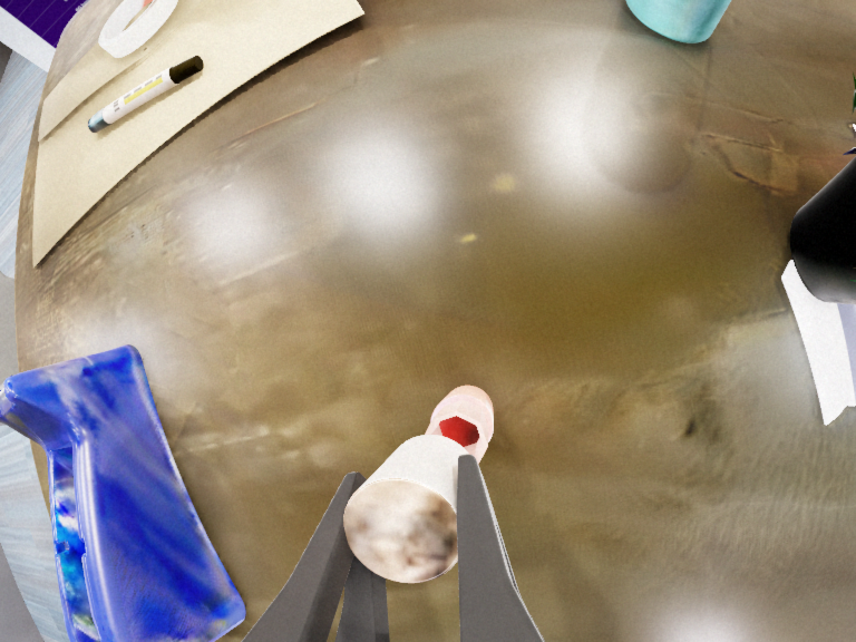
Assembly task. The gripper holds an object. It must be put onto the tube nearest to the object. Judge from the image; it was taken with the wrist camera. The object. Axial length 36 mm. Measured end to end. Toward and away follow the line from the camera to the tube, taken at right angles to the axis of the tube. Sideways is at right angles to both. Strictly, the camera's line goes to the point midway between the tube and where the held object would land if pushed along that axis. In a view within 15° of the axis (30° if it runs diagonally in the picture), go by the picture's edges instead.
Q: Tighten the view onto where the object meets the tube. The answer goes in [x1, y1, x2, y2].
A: [350, 380, 550, 580]
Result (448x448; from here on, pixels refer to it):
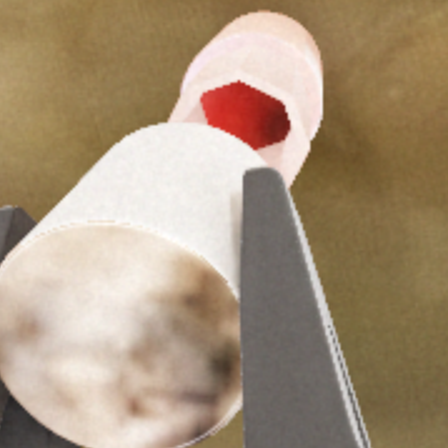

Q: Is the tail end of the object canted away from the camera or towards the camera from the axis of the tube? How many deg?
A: Away, 4°

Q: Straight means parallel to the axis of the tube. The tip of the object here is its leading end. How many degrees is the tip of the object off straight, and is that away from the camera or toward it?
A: 4°, toward the camera

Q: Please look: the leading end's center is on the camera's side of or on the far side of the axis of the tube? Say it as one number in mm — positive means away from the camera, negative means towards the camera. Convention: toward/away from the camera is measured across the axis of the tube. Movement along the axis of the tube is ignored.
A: +9

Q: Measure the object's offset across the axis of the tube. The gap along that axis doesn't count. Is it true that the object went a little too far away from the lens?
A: Yes

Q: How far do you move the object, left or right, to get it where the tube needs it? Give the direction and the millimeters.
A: 2 mm right

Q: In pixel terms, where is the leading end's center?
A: (185, 217)

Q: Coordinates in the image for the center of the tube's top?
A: (235, 142)

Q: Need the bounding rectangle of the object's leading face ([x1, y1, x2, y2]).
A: [87, 120, 287, 307]

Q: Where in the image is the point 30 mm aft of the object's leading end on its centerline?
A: (129, 320)

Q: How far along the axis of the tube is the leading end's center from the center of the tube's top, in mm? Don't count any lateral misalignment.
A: Hard to tell from nearly end-on: about 5 to 18 mm. A side view would help.

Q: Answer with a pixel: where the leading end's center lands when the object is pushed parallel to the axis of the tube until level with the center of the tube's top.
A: (198, 191)
